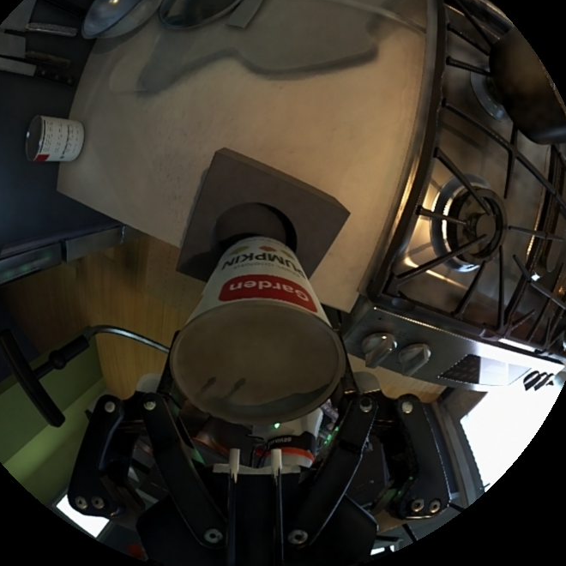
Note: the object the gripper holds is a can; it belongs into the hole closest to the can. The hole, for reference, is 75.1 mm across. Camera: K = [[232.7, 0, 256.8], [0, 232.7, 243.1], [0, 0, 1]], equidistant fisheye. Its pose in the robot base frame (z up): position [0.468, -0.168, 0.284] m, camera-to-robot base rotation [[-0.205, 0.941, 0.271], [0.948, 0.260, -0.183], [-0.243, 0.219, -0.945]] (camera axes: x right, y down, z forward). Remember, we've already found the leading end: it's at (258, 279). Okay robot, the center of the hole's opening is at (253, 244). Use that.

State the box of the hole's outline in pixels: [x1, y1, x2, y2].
[209, 202, 297, 280]

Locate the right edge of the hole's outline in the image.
(297, 245)

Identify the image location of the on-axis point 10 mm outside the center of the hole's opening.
(252, 250)

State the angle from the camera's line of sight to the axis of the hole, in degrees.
28

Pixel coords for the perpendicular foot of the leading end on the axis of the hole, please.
(252, 254)

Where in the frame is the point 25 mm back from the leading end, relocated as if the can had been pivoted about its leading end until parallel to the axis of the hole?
(258, 299)

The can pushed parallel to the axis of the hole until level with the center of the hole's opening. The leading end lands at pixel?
(258, 268)

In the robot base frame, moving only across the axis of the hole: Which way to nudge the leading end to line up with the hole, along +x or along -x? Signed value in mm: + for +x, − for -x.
-22.3

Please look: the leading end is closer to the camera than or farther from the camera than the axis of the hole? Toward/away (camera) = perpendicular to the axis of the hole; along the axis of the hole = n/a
farther

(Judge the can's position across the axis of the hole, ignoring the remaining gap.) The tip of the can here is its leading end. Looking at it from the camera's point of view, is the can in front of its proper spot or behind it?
behind

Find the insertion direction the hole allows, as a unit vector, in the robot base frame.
[-0.19, -0.27, -0.94]

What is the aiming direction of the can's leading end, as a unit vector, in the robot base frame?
[0.05, -0.23, -0.97]

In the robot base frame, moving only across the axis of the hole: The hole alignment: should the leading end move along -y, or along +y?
-y

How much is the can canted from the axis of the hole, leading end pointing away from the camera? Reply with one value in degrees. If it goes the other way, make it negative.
14

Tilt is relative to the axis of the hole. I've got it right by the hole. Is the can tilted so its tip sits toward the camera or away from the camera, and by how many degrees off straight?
Tip away from the camera, 14°

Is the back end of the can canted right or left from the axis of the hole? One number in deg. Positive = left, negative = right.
0

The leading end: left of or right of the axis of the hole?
right
